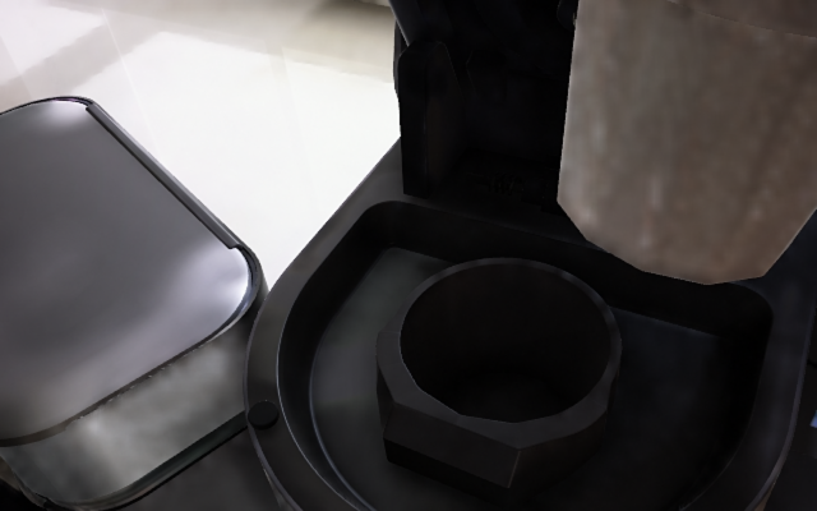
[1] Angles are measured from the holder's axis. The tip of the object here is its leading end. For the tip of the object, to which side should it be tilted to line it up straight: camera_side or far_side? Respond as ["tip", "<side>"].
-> ["tip", "far_side"]
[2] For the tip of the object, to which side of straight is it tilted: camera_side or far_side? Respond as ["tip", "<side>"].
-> ["tip", "camera_side"]
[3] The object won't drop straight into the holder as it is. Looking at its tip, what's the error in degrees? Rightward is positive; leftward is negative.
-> -10°
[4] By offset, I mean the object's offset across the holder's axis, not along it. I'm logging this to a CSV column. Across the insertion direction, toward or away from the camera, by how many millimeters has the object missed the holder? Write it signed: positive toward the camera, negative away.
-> 10.3
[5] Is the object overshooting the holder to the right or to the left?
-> right
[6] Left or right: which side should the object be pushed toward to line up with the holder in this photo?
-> left
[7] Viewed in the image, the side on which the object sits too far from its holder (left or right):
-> Right
